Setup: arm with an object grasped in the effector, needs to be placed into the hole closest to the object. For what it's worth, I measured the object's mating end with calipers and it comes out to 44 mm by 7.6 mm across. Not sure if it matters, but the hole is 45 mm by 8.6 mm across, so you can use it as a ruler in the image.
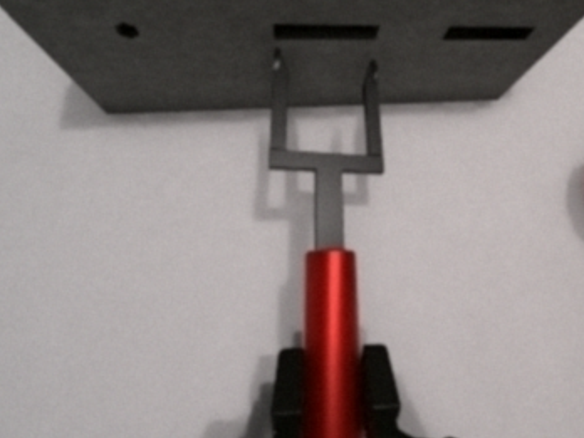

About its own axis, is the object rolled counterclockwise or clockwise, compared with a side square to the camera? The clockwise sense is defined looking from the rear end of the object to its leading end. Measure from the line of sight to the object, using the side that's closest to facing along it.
clockwise

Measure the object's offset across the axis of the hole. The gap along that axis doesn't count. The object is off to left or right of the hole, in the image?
Left

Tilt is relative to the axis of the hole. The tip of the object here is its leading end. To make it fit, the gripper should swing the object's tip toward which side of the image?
Left

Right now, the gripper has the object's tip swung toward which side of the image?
Right

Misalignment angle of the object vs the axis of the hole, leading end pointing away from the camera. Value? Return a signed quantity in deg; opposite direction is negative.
-1

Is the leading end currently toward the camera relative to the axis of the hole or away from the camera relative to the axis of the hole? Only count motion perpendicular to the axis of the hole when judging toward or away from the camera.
away

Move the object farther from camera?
No

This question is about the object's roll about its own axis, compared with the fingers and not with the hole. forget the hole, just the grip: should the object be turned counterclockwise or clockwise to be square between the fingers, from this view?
counterclockwise

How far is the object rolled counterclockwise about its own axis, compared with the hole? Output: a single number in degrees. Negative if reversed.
-5

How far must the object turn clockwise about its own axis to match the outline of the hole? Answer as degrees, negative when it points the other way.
-5

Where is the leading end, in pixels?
[326, 55]

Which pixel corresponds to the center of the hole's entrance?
[327, 32]

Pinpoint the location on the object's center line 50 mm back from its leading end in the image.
[328, 164]

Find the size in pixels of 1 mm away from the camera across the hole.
1.8

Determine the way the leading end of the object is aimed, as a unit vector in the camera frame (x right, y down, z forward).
[-0.03, -0.94, 0.35]

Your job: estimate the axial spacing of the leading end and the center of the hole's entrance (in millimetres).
7 mm

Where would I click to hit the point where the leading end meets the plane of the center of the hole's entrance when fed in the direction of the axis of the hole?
[324, 42]

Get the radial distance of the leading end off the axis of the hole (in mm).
6 mm

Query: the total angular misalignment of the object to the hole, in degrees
6°
